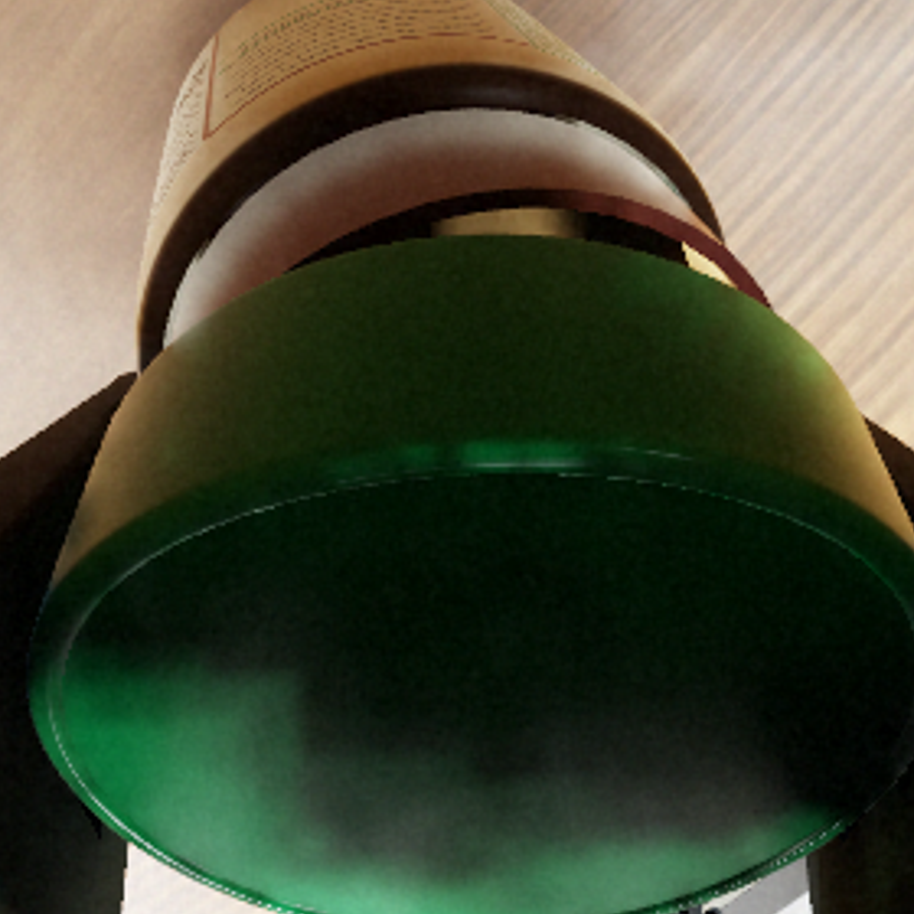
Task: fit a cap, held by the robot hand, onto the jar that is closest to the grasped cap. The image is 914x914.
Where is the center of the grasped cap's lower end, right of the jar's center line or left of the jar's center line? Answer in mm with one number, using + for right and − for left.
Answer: -3.4
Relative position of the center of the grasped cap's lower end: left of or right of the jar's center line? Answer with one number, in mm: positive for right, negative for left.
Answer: -3.4
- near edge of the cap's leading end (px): (367,246)
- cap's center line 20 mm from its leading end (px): (494,780)
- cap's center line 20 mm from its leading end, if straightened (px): (552,769)
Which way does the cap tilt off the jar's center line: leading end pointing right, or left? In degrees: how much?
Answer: right, 12°
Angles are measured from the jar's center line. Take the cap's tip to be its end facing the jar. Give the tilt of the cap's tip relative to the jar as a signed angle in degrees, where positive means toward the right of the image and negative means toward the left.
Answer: +12°
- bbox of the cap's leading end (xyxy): [95, 232, 873, 776]
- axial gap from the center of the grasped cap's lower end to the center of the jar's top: 8.5 mm
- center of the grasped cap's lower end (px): (486,579)
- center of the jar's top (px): (496,487)
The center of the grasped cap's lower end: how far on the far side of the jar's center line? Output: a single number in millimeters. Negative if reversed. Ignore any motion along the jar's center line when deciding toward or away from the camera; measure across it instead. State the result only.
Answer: +2.0
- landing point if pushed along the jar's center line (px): (465,514)
